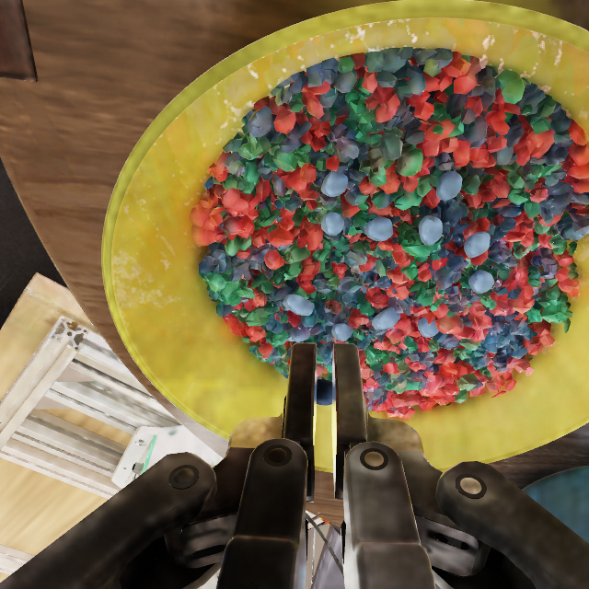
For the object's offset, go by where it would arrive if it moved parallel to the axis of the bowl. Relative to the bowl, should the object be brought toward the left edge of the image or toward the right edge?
It should be brought toward the right edge.
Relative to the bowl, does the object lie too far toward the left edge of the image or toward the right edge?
It lies too far toward the left edge.
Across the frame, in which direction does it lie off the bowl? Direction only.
left
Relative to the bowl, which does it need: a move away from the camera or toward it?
toward
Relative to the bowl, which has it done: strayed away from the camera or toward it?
away
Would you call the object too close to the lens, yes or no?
No
